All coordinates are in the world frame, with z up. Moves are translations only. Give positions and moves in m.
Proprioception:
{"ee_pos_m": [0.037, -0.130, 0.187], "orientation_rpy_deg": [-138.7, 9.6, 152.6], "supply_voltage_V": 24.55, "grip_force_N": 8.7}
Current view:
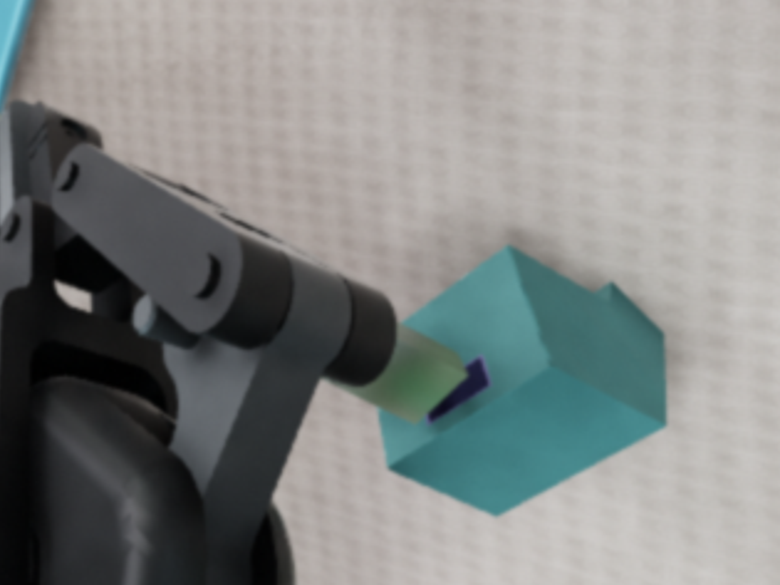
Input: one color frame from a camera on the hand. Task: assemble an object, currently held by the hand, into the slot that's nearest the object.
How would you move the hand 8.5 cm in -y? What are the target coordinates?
[0.037, -0.215, 0.187]
